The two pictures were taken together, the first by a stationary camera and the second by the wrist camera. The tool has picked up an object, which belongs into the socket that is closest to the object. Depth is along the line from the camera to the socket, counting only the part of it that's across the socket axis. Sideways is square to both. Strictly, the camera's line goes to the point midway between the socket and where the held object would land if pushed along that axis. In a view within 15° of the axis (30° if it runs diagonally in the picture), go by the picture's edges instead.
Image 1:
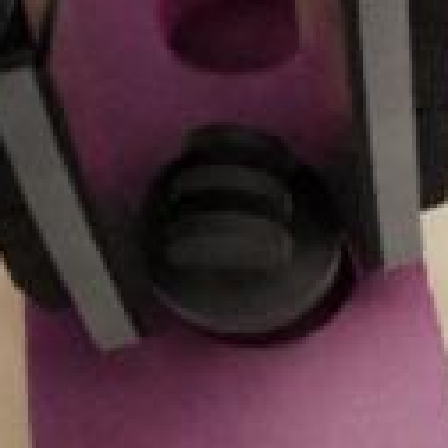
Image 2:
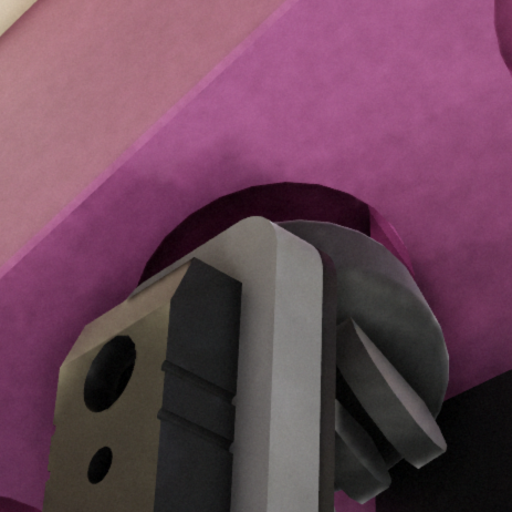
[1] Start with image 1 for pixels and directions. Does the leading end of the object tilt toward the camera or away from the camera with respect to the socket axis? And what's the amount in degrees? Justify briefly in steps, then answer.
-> If it were straight, the object would be seen about 21° from end-on
It's seen about 24° from end-on
Its rear end leans 24 - 21 = 3° away from the camera, so its leading end points toward the camera
=> toward, 3 deg
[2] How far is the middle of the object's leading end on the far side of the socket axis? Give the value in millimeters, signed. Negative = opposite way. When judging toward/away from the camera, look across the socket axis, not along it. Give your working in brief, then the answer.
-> Image 1: leading end at [241, 247], socket at [256, 254]
Image 2: leading end at [288, 333], socket at [277, 311]
Let g be the gap along the axis, d the offset away from image 1's camera, and s the offset to the right in image 1
s ≈ -1.9 mm
In image 1 it looks 1.3 mm out along the axis: 0.34 g + 0.94 d + 0.02 s = 1.3
In image 2 it looks 2.4 mm out along the axis: 0.64 g + 0.31 d - 0.7 s = 2.4
Solving: g = 1.2 mm, d = 1.0 mm
=> 1.0
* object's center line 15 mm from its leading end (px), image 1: [229, 199]
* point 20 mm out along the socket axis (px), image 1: [243, 197]
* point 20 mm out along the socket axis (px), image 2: [349, 440]
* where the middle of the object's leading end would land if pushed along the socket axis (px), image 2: [284, 326]
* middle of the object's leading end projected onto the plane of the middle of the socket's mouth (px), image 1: [242, 251]
